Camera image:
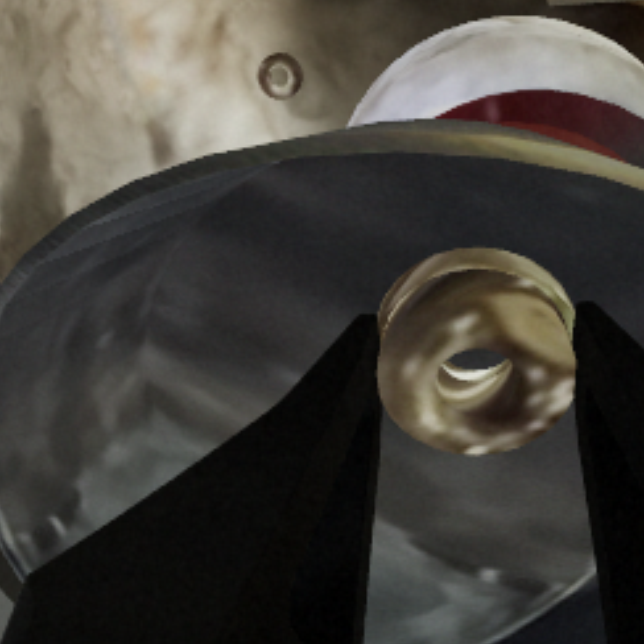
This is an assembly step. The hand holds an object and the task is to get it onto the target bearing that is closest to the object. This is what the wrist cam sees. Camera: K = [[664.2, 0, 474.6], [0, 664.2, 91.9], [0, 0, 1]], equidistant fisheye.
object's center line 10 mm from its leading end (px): (477, 382)
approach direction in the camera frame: [-0.01, -0.18, 0.98]
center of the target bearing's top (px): (477, 365)
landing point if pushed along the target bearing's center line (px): (475, 349)
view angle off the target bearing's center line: 33.9°
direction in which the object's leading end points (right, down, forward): [-0.02, -0.19, 0.98]
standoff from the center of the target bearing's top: 0.05 cm

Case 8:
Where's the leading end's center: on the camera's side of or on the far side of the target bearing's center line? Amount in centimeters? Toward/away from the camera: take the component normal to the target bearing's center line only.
0.37 cm to the camera's side

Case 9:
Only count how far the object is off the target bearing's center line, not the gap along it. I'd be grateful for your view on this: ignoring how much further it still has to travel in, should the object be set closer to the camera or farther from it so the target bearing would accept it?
farther
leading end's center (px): (476, 350)
